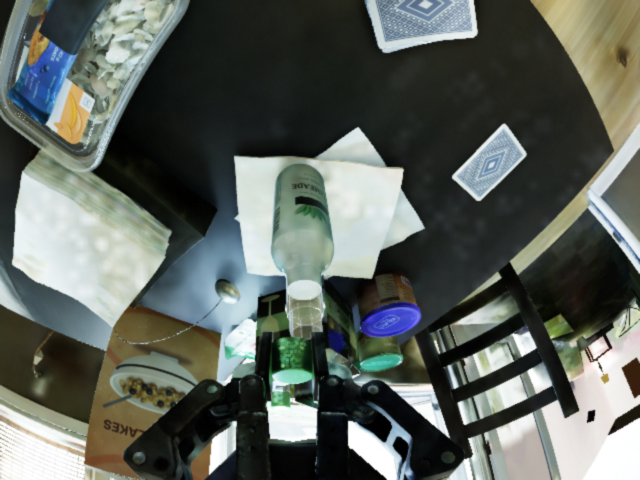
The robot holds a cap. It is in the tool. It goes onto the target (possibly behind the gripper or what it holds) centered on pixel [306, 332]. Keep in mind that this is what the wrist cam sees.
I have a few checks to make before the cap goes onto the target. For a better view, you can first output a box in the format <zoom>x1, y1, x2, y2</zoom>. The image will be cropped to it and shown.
<zoom>240, 300, 350, 410</zoom>
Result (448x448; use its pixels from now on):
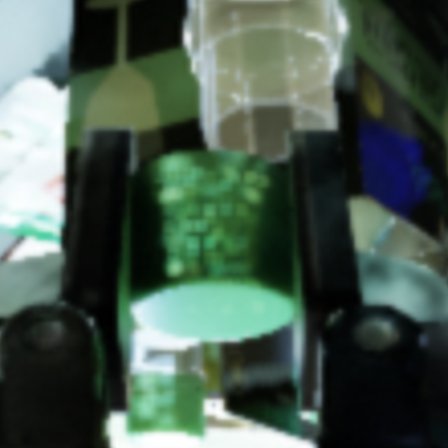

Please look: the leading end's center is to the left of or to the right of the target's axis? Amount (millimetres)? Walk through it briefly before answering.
Leading end at (208, 191), target at (271, 132)
Gap along the axis ≈ 7.7 mm
Pushed straight on, it lands at (207, 145)
Its miss has a component of 64.4 px to the left
Scale that way ≈ 6.75 px/mm
Offset = 64.4 / 6.75 = 9.5 mm
So: 9.5 mm left

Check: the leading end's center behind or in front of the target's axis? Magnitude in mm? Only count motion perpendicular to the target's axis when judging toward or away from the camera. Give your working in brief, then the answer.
Leading end at (208, 191), target at (271, 132)
Gap along the axis ≈ 7.7 mm
Pushed straight on, it lands at (207, 145)
Its miss has a component of 10.8 px away from the viewer
Scale that way ≈ 3.03 px/mm
Offset = 10.8 / 3.03 = 3.6 mm
So: 3.6 mm behind

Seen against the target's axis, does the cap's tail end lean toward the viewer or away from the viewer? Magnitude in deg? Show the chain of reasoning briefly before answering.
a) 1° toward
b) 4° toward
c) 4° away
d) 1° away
If it were straight, the cap would be seen about 65° from end-on
It's seen about 61° from end-on
Its tail end leans 65 - 61 = 4° toward the viewer, so its leading end points away from the viewer
So: b
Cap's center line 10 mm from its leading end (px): (210, 251)
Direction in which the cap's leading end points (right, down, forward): [-0.08, -0.65, 0.76]
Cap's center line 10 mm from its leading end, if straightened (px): (210, 253)
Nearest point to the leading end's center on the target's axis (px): (274, 179)
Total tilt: 4°
